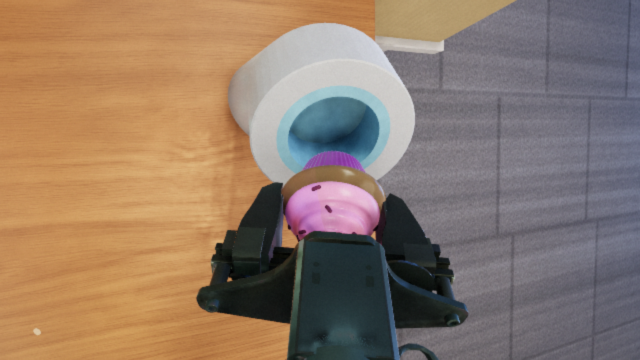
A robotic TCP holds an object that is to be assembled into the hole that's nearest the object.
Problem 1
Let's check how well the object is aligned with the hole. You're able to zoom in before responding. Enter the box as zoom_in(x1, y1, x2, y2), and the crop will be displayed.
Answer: zoom_in(230, 50, 470, 290)
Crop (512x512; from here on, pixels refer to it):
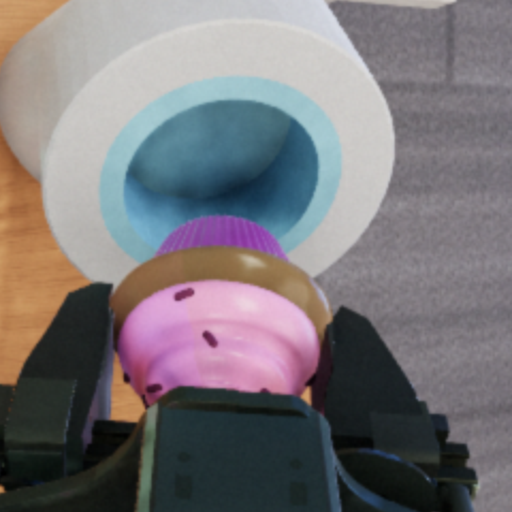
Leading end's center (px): (221, 258)
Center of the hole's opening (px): (222, 187)
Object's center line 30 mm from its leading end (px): (218, 352)
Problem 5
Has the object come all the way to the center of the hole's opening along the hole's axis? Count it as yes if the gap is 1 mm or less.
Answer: No
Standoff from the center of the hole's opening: 23.0 mm
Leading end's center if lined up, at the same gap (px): (239, 242)
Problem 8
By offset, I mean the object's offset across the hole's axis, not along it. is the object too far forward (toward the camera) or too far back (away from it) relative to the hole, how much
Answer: too far back, 3.1 mm
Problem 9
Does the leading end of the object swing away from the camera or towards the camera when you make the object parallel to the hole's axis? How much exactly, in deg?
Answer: 0 degrees
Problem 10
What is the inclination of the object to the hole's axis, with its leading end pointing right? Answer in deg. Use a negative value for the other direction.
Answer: 12
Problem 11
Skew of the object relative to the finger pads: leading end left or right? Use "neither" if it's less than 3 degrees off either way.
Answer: neither
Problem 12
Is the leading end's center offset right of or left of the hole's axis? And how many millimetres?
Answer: Left, 5.5 mm
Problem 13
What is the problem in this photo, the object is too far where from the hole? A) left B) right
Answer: A
